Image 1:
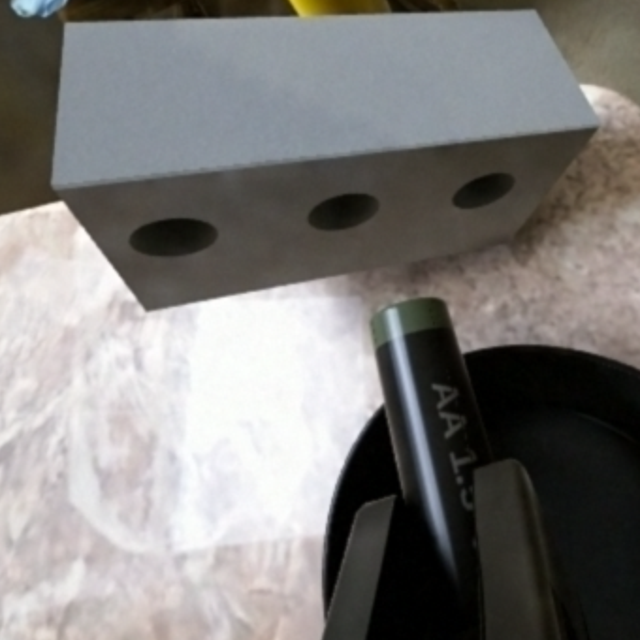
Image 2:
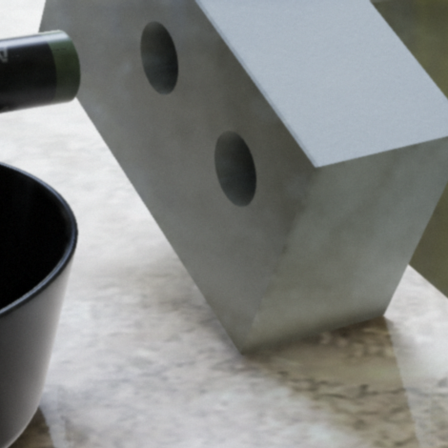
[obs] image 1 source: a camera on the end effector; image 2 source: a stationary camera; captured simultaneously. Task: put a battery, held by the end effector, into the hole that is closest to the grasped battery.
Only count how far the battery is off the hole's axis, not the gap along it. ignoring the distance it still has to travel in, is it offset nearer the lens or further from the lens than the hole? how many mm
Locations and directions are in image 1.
nearer the lens, 7 mm
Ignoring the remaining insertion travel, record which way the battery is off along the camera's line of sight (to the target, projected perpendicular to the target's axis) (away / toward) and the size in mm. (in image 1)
Toward, 7 mm
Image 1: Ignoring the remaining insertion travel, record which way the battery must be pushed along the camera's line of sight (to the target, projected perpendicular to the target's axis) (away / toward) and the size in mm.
Away, 7 mm
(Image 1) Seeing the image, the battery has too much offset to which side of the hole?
The right
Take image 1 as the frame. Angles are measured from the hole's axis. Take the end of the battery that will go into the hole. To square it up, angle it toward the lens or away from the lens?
Toward the lens
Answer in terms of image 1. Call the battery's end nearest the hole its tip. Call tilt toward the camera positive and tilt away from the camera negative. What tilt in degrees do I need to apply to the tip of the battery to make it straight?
+1.7°
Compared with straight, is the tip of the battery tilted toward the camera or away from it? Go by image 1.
The tip is tilted 1.7° away from the camera.
